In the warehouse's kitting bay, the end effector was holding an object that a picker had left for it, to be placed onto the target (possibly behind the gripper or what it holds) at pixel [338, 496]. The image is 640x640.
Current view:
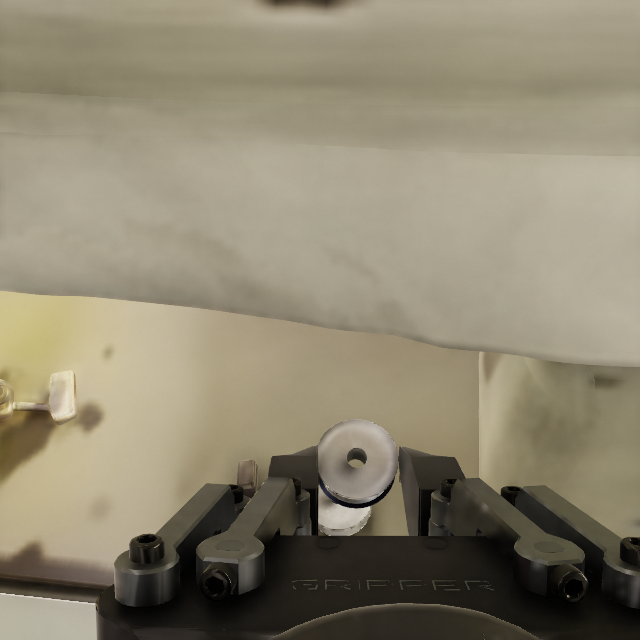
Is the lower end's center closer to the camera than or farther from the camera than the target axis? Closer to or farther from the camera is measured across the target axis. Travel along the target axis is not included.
closer
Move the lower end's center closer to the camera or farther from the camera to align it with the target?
farther
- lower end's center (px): (355, 469)
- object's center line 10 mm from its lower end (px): (356, 458)
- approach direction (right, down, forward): [0.05, 0.52, 0.85]
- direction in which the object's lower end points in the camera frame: [0.00, 0.50, 0.86]
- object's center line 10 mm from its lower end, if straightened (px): (355, 457)
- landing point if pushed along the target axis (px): (356, 513)
